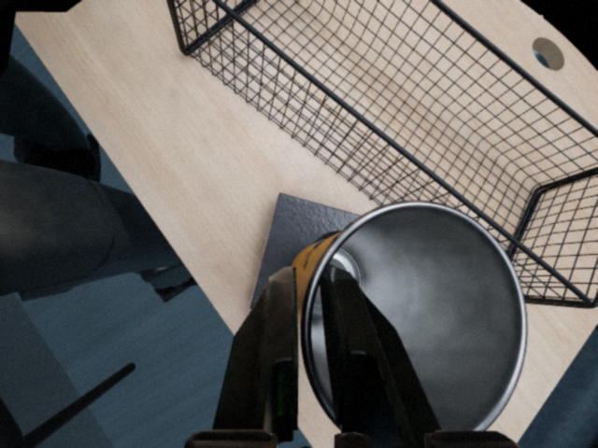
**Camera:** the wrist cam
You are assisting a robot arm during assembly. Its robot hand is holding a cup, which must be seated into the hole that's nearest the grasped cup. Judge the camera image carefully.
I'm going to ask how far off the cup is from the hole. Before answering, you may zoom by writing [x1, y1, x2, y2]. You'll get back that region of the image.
[200, 148, 500, 448]
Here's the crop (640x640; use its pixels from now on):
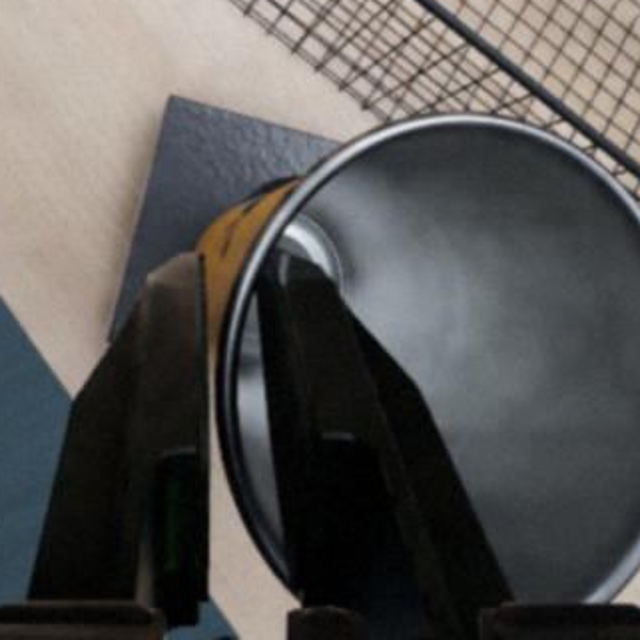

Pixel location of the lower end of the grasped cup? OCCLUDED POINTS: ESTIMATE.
(268, 284)

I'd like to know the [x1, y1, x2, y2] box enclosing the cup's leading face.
[187, 201, 345, 368]

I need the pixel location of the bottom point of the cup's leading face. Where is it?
(275, 368)

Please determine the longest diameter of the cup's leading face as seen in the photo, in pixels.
168 px

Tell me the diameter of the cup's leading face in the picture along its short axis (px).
158 px

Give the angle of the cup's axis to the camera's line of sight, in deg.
19 deg

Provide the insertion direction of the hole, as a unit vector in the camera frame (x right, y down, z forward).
[-0.20, 0.22, 0.95]

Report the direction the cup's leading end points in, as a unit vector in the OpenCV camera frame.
[-0.20, 0.08, 0.98]

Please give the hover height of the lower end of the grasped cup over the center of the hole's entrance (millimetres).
4 mm

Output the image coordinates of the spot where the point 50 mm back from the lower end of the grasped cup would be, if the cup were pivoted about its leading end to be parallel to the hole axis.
(324, 281)

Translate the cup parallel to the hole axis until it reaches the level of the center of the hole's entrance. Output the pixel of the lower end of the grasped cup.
(265, 284)

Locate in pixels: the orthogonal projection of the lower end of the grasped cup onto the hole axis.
(308, 258)

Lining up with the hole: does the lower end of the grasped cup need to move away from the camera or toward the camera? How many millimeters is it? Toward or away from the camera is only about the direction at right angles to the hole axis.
away, 16 mm

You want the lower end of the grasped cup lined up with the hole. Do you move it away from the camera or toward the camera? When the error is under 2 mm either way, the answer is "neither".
away

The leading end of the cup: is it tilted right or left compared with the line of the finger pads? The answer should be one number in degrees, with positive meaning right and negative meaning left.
-10

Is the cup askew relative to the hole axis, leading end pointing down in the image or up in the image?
up

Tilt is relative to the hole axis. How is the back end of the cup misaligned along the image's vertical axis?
Tilted down
